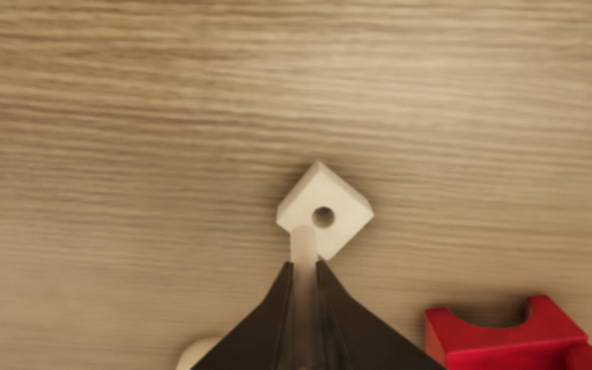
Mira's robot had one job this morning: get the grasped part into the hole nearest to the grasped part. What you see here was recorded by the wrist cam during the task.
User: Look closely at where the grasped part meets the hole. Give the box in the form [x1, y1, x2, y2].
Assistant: [170, 160, 370, 360]
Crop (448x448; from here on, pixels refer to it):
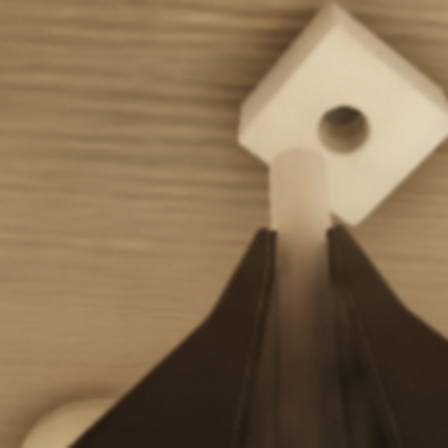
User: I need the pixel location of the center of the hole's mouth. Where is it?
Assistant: [343, 131]
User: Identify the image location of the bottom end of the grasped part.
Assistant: [298, 165]
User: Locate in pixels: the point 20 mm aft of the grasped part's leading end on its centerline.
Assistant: [303, 272]
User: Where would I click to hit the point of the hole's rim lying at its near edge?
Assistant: [341, 107]
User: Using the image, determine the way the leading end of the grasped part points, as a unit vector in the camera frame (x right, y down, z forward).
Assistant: [-0.03, -0.68, 0.74]
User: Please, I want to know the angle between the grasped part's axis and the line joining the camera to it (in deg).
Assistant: 50
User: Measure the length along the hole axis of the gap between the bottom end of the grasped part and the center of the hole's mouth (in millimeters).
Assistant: 19.9
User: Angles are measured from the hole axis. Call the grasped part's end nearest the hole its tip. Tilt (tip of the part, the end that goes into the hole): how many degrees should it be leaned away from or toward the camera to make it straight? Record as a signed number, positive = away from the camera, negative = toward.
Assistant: 23°
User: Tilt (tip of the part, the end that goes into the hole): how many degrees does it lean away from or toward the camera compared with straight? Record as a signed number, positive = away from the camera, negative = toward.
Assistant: -23°
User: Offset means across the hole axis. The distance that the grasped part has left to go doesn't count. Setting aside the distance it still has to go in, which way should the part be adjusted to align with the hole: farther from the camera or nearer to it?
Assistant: Farther
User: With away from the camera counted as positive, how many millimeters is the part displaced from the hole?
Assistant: -4.1 mm
